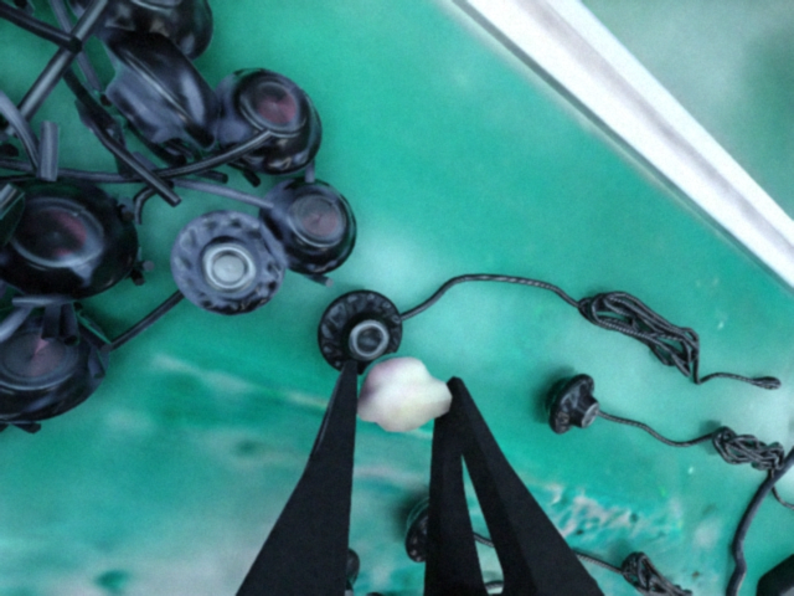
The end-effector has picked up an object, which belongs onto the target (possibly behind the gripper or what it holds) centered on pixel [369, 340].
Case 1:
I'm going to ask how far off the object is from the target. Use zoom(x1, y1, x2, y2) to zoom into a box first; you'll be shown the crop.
zoom(320, 300, 480, 460)
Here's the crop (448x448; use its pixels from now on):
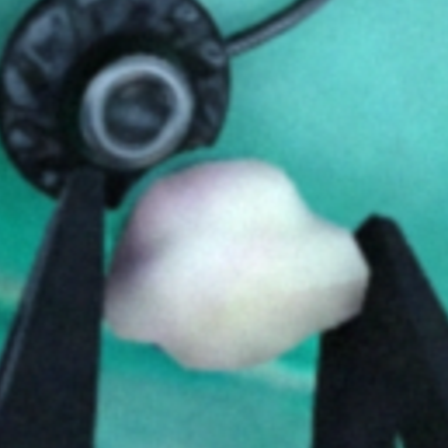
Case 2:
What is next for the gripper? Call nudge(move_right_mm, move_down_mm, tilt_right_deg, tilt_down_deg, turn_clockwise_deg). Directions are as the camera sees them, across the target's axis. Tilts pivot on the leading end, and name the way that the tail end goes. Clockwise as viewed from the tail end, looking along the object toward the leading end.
nudge(1.1, -6.7, 12, -3, 0)
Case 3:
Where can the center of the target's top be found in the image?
[138, 113]
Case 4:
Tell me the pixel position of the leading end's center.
[209, 239]
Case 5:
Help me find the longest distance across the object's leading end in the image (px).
198
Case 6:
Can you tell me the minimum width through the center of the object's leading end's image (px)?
177
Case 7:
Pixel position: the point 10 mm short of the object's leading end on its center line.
[223, 279]
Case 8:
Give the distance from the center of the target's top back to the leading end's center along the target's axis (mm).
34
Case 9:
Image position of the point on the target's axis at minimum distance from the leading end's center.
[217, 188]
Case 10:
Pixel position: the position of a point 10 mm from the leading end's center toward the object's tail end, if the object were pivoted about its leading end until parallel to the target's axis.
[239, 272]
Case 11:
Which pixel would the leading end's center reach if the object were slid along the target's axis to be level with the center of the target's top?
[132, 155]
